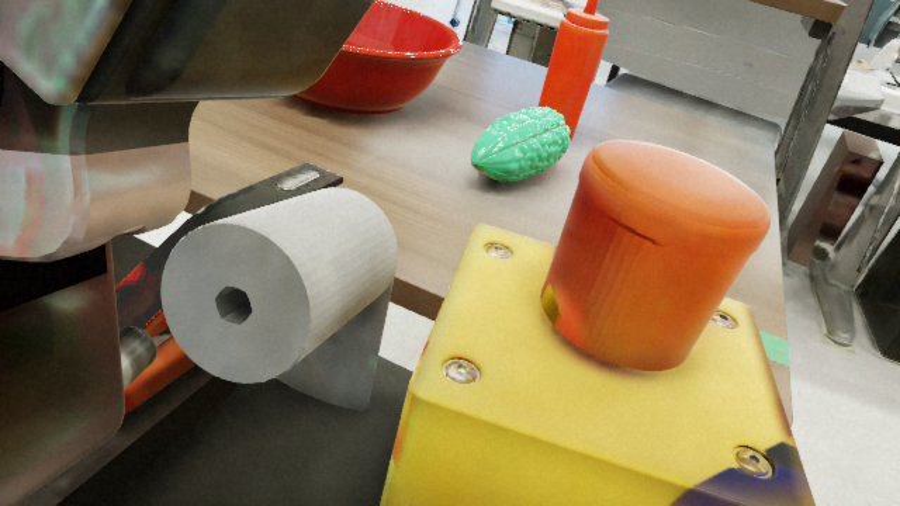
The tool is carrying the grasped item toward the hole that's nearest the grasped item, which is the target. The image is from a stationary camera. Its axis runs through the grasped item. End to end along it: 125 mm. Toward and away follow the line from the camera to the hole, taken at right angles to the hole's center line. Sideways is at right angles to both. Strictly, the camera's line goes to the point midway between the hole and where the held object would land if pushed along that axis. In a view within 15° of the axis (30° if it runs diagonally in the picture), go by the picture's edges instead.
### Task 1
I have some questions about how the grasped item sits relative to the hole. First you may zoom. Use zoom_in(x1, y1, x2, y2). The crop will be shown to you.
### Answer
zoom_in(100, 150, 360, 410)
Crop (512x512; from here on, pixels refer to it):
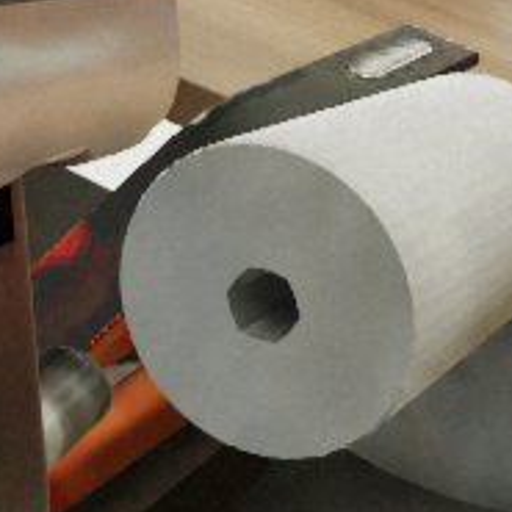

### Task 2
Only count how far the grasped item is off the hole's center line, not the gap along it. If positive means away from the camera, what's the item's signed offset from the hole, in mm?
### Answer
-4.6 mm

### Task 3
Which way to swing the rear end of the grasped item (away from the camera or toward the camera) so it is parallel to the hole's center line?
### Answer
Toward

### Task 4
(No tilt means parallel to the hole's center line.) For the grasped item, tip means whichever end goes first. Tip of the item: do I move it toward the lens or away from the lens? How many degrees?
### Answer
Away from the lens, 7°

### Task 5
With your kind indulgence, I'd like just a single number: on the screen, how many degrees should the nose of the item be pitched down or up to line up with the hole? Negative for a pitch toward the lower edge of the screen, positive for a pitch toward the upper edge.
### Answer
-12°

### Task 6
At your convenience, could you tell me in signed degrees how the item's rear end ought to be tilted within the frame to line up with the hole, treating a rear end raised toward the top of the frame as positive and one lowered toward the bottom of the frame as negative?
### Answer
+12°

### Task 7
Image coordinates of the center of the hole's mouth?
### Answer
x=263, y=305

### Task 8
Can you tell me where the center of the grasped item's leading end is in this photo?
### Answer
x=77, y=379

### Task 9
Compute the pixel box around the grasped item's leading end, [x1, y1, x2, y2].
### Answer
[36, 341, 118, 416]

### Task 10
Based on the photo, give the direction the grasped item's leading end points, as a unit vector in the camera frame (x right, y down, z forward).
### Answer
[0.23, -0.45, 0.86]

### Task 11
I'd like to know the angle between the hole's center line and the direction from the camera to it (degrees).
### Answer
36°

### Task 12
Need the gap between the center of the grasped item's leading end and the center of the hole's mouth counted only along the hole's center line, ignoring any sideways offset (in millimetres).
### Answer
30.0 mm

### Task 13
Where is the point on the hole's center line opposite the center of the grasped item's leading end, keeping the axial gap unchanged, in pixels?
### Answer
x=45, y=421

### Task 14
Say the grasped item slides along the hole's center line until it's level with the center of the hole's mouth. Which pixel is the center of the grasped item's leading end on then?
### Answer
x=290, y=271
